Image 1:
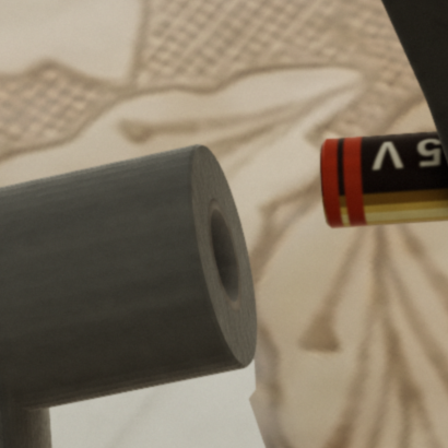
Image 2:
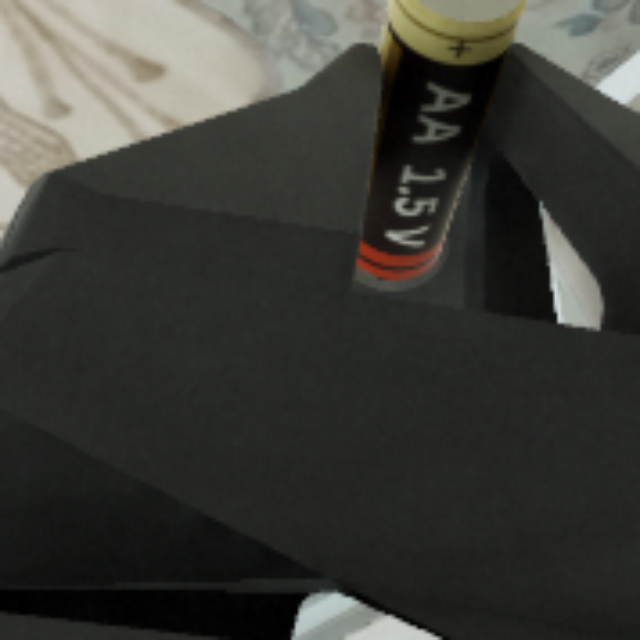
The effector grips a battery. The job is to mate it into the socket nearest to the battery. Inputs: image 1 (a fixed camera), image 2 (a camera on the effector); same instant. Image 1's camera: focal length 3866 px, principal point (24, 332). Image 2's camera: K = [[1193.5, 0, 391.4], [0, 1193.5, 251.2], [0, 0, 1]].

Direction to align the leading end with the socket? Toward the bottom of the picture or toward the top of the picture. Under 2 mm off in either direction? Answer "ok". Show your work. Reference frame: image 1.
Leading end at (323, 184), socket at (224, 255)
Gap along the axis ≈ 19.4 mm
Pushed straight in, it lands at (206, 209)
Its miss has a component of 49.1 px toward the top of the picture
Scale that way ≈ 6.25 px/mm
Offset = 49.1 / 6.25 = 7.9 mm
=> Down
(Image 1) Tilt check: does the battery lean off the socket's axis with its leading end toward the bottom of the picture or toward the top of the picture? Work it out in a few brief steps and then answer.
Leading end at (323, 184)
10 mm back along its center line: (387, 179)
If it were straight, that would be at (385, 171)
The difference has a component of 8.9 px toward the bottom of the picture
At about 6.36 px/mm, that's 8.9 / 6.36 = 1.4 mm
Its rear end leans asin(1.4 / 10) = 8° that way, so its leading end points toward the top of the picture
=> Up
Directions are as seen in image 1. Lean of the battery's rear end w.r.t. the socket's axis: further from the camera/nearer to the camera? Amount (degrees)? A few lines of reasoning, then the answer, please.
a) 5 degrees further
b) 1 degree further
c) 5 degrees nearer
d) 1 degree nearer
Leading end at (323, 184)
10 mm back along its center line: (387, 179)
If it were straight, that would be at (385, 171)
The difference has a component of 0.9 px further from the camera
At about 1.07 px/mm, that's 0.9 / 1.07 = 0.8 mm
Its rear end leans asin(0.8 / 10) = 5° that way, so its leading end points nearer to the camera
=> a
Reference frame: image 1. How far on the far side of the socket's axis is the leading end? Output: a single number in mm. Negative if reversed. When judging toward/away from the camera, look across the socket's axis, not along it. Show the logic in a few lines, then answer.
Image 1: leading end at (323, 184), socket at (224, 255)
Image 2: leading end at (389, 239), socket at (390, 235)
Let g be the gap along the axis, d the offset away from image 1's camera, and s the offset downward in image 1
s ≈ -7.9 mm
In image 1 it looks 17.6 mm out along the axis: 0.98 g + 0.21 d = 17.6
In image 2 it looks 0.0 mm across the axis (right is positive): -0.77 d + 0.64 s = 0.0
Solving: g = 19.4 mm, d = -6.6 mm
=> -6.6
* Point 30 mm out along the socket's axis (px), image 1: (405, 217)
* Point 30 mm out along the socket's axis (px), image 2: (413, 138)
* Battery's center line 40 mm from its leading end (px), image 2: (446, 35)
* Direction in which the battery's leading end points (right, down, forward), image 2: [-0.16, 0.55, 0.82]
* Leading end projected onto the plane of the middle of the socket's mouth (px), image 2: (377, 294)
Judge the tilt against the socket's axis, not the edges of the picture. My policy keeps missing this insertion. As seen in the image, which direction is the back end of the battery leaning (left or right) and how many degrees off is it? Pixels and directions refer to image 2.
Right, 2 degrees
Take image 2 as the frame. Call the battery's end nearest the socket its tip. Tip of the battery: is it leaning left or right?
Left.
